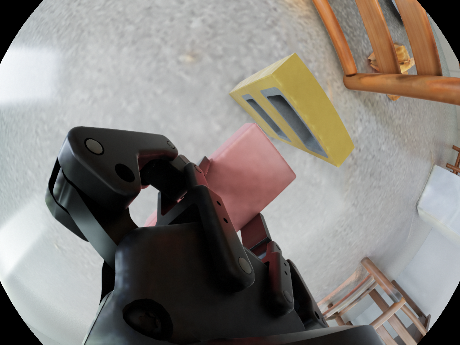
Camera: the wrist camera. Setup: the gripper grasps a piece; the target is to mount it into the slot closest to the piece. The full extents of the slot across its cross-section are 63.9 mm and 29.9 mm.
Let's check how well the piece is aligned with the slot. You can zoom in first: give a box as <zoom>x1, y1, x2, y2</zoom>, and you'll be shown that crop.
<zoom>170, 90, 320, 240</zoom>
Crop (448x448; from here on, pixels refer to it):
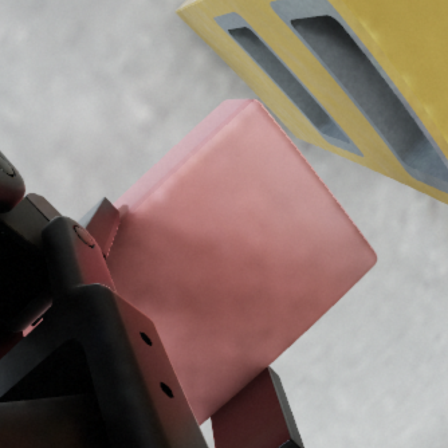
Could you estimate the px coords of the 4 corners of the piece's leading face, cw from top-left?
(229, 96), (257, 94), (383, 259), (343, 237)
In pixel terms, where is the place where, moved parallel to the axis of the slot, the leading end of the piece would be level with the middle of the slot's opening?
(377, 101)
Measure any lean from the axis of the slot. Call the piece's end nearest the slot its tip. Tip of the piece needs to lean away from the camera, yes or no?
No
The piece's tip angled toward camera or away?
away
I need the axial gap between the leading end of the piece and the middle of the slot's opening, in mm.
30.6
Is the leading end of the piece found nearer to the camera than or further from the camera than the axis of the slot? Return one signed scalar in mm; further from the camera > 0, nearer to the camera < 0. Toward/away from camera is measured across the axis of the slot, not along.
-0.7
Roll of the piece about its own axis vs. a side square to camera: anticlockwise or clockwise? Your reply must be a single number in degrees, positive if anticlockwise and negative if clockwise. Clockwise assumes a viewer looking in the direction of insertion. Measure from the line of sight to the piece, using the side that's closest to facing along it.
-22
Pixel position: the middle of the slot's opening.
(376, 101)
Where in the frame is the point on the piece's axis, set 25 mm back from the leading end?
(243, 236)
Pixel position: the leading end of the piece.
(307, 176)
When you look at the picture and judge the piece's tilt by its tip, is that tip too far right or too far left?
The tip is too far right.
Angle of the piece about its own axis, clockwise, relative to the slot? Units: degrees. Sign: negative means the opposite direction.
-3
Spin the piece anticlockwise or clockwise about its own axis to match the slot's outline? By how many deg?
3° clockwise
